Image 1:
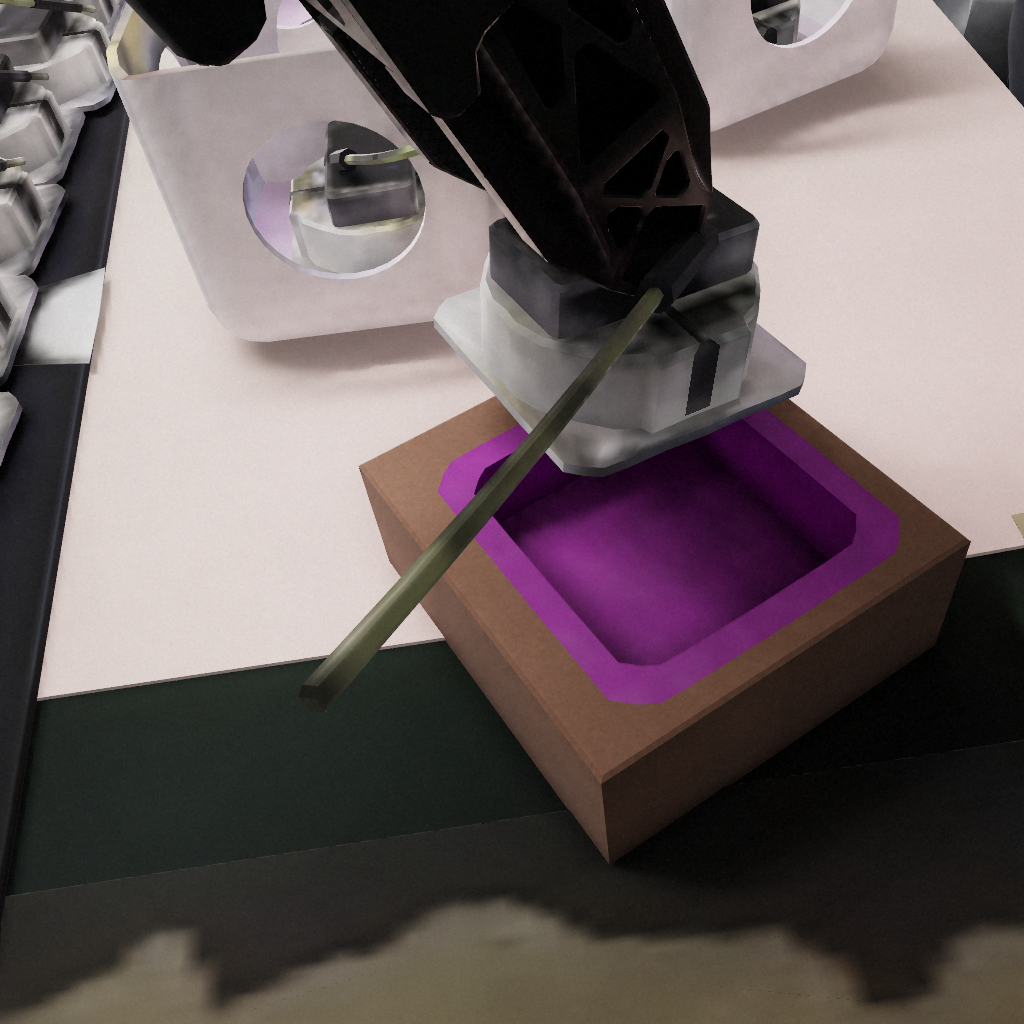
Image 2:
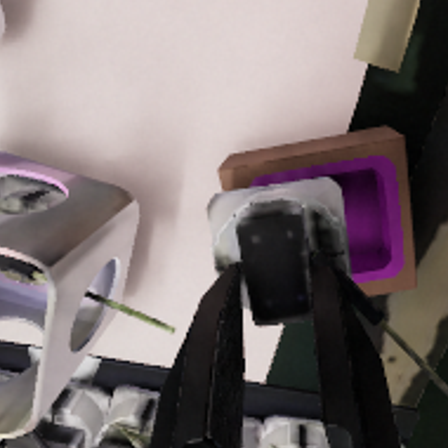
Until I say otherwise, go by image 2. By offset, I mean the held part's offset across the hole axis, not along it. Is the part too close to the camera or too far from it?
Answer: Too close
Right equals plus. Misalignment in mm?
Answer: -20.1 mm
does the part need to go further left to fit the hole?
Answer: no
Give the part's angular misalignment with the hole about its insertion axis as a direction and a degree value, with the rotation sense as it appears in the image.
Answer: clockwise 2 deg
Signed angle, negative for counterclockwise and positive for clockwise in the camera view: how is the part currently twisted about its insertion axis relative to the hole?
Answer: 2°
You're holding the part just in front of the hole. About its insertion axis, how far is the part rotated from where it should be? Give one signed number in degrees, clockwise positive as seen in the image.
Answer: +2°
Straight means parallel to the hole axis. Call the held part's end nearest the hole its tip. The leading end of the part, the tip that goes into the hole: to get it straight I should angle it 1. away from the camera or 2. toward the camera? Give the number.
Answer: 2
